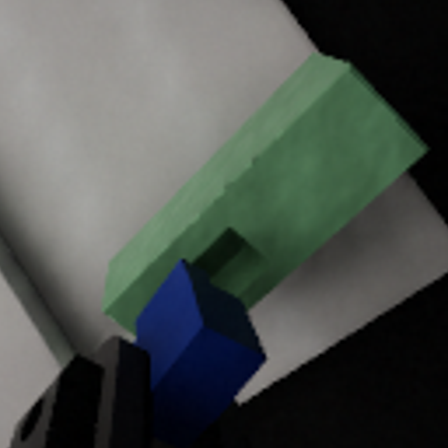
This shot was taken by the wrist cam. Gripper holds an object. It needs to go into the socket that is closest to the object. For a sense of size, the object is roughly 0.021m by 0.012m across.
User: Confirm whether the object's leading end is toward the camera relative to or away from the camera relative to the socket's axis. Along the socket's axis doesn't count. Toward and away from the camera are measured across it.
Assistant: Toward

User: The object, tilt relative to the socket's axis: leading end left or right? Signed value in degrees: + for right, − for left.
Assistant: -4

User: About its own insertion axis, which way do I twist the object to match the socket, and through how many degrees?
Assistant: Clockwise, through 9 degrees.

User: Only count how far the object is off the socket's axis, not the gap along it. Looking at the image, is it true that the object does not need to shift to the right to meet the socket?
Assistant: No
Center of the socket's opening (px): (214,280)
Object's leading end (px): (174,298)
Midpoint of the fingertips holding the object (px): (143,428)
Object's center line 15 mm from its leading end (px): (185,346)
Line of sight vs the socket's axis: 30°
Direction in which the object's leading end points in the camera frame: [-0.09, -0.38, 0.92]
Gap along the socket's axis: 9.8 mm
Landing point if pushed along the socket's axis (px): (172,275)
